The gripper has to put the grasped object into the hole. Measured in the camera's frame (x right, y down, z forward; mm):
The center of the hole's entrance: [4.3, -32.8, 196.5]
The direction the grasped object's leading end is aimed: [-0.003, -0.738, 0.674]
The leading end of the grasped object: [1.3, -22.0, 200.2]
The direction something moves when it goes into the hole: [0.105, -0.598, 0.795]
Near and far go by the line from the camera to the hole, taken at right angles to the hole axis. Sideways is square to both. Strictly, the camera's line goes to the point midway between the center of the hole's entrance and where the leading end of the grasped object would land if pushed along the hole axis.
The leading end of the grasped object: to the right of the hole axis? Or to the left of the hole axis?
left

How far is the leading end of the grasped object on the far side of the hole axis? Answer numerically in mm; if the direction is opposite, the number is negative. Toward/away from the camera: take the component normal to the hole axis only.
11.2

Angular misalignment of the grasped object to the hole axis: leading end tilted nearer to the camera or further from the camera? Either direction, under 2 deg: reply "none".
nearer

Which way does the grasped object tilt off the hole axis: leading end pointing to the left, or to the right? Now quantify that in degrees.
8 deg left
